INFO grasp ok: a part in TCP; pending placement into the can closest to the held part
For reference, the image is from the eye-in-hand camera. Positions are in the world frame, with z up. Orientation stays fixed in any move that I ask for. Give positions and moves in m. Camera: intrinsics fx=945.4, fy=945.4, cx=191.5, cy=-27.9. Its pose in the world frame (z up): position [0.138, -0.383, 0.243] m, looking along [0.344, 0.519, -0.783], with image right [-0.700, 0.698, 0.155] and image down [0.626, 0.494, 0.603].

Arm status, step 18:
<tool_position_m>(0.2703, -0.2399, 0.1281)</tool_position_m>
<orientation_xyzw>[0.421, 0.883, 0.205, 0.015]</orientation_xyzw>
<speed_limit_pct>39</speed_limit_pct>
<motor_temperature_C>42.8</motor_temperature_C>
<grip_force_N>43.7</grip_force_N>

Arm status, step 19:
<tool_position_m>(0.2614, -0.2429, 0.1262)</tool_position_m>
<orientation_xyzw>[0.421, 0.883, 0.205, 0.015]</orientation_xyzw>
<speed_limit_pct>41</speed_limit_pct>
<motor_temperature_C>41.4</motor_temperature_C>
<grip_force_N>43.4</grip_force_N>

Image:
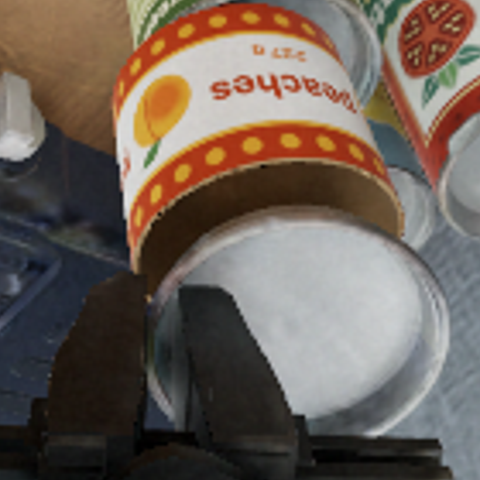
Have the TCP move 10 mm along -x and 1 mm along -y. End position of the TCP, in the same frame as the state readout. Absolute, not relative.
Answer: (0.2514, -0.2439, 0.1262)
